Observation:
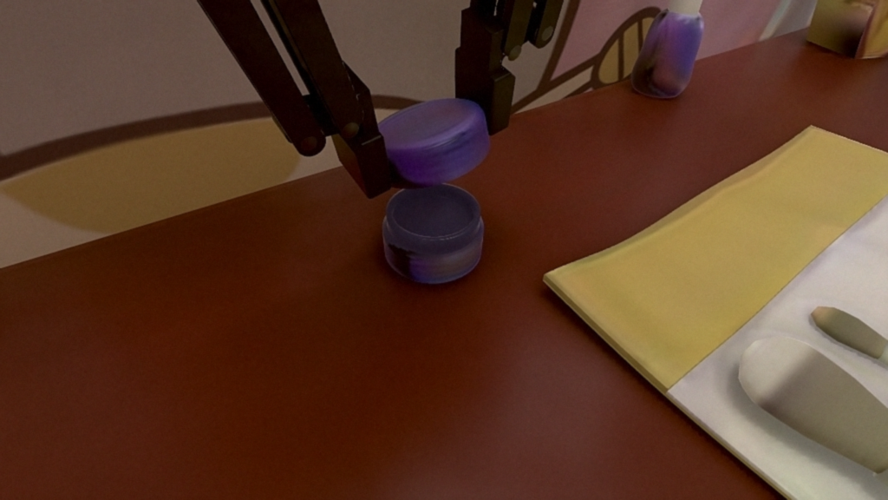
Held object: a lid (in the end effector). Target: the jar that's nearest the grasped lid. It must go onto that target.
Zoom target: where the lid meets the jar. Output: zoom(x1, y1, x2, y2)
zoom(350, 30, 540, 220)
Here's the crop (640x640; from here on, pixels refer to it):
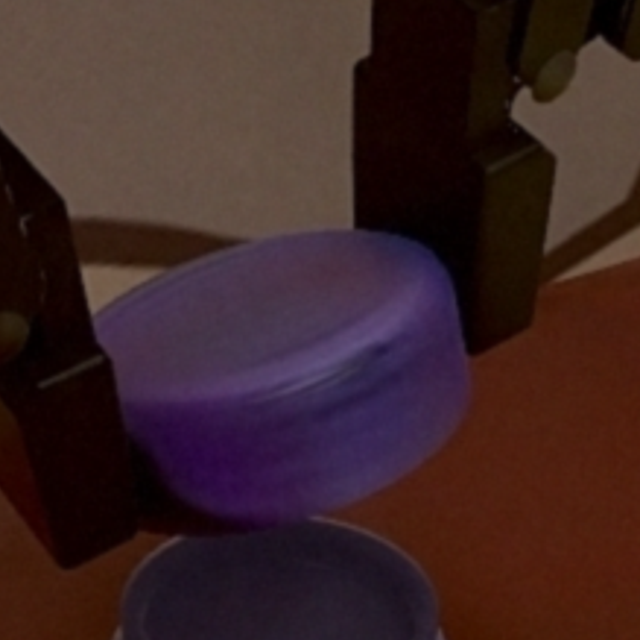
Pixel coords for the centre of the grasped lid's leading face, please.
(275,425)
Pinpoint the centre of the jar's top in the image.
(279,604)
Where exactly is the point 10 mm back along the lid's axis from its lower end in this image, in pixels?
(245,320)
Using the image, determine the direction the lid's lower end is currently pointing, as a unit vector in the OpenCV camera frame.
[0.24, 0.76, 0.61]
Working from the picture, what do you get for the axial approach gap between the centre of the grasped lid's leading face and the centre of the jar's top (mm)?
20
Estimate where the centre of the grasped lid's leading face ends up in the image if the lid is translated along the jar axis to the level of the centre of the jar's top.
(275,604)
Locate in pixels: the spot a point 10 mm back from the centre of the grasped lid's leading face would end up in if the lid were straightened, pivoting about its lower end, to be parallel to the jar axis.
(275,320)
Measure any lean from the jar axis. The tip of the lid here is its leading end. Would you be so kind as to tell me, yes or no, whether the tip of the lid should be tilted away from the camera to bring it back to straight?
Yes
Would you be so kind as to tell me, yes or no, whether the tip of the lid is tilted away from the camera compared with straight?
No
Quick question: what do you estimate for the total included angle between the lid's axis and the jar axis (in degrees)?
15
